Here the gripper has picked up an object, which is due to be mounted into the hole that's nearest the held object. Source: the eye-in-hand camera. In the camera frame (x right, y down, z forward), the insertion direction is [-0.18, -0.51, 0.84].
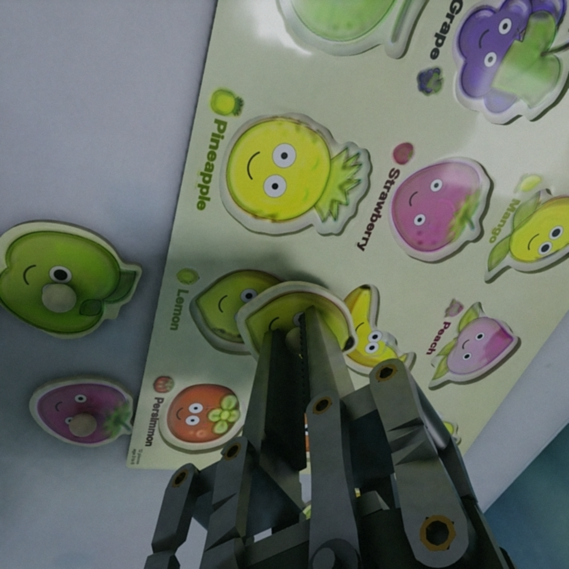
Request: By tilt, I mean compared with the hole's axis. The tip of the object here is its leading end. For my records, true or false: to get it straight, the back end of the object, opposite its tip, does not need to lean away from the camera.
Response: False

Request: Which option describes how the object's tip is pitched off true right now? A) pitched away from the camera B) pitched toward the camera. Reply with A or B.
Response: A

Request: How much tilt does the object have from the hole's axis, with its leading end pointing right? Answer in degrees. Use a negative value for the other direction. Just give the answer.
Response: 7.1

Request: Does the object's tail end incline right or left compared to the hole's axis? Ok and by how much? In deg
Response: 7.1 deg left

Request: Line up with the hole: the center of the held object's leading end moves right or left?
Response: left
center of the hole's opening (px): (250, 315)
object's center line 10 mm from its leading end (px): (299, 341)
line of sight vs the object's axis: 34.5 deg

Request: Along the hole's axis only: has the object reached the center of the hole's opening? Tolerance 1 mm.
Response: no
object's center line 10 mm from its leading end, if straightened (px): (302, 342)
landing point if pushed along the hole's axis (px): (291, 309)
